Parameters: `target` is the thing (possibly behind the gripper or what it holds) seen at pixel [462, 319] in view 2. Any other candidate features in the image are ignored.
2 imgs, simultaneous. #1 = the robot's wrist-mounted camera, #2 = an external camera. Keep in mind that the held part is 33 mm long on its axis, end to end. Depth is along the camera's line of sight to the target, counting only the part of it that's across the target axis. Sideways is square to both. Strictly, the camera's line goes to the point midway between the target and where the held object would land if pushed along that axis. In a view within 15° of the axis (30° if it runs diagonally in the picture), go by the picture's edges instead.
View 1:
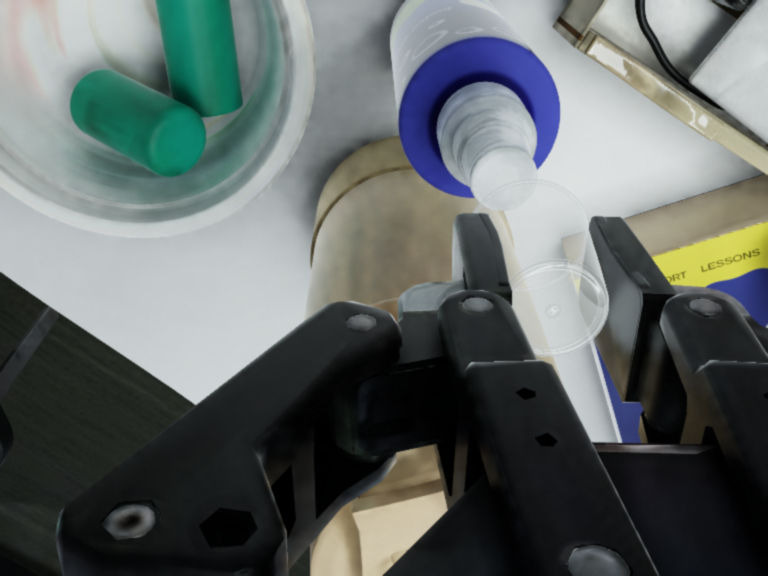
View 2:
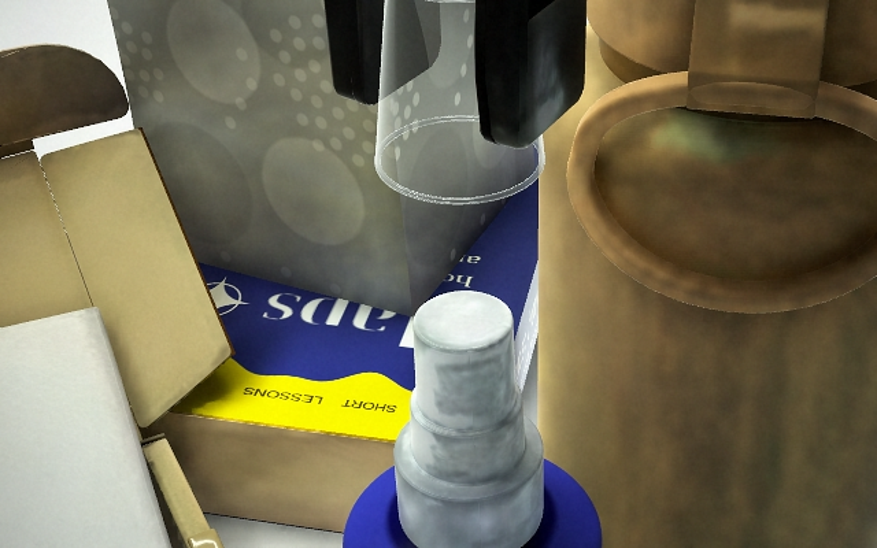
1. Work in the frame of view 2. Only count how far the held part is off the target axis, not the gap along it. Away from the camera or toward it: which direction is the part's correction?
Toward the camera.
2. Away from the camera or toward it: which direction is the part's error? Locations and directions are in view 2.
Away from the camera.
